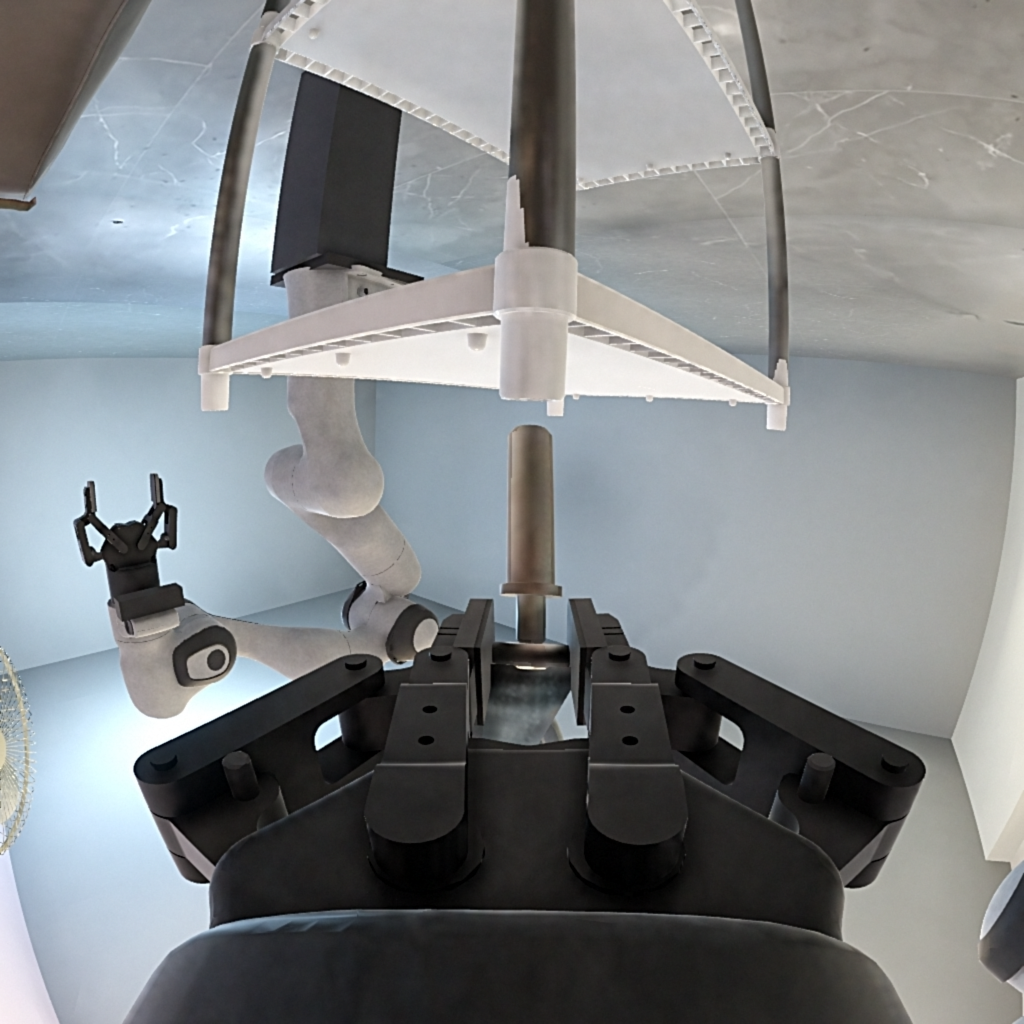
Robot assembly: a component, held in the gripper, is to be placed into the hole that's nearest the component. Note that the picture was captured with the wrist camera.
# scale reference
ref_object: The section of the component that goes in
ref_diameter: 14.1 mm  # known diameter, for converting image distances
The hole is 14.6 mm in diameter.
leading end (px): [530, 429]
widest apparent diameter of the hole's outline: 49 px
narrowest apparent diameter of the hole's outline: 2 px
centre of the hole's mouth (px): [531, 399]
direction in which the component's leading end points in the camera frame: [0.03, -0.99, 0.15]

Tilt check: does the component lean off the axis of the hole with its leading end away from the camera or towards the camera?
away
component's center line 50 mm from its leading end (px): [525, 592]
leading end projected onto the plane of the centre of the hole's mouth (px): [531, 399]
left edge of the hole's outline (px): [507, 398]
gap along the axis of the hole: 0.009 m
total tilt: 19°
